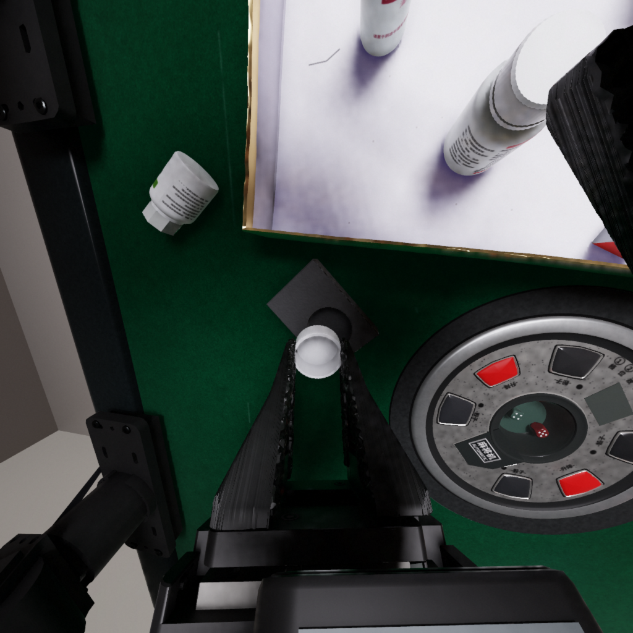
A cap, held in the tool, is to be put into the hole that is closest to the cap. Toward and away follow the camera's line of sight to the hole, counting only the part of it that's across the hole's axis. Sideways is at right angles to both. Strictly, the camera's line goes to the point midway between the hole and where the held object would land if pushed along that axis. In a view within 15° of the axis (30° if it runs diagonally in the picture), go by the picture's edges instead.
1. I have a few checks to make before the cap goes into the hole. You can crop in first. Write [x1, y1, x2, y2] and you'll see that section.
[270, 290, 370, 390]
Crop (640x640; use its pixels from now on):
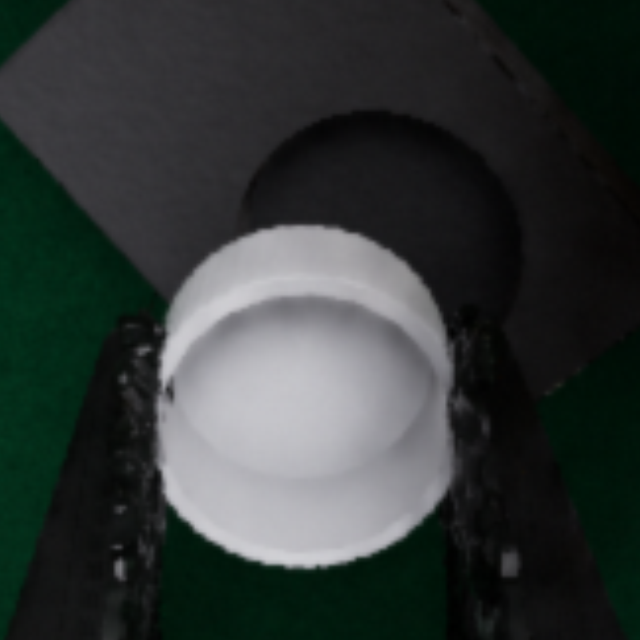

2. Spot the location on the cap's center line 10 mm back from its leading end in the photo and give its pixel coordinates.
x=304, y=400

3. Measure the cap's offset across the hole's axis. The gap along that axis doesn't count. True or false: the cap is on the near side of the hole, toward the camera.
False

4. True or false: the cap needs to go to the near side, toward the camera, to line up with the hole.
True

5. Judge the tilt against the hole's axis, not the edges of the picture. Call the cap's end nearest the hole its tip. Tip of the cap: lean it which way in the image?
Right

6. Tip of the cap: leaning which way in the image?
Left

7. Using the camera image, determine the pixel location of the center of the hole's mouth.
x=376, y=253

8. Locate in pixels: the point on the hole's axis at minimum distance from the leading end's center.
x=340, y=339

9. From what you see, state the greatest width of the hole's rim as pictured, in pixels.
292 px

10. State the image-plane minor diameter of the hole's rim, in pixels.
273 px

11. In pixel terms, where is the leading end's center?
x=303, y=355

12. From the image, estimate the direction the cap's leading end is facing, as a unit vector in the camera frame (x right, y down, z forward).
[0.00, -0.30, 0.95]

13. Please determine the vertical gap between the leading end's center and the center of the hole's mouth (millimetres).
29.2 mm

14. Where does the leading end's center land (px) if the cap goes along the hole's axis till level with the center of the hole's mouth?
x=345, y=268
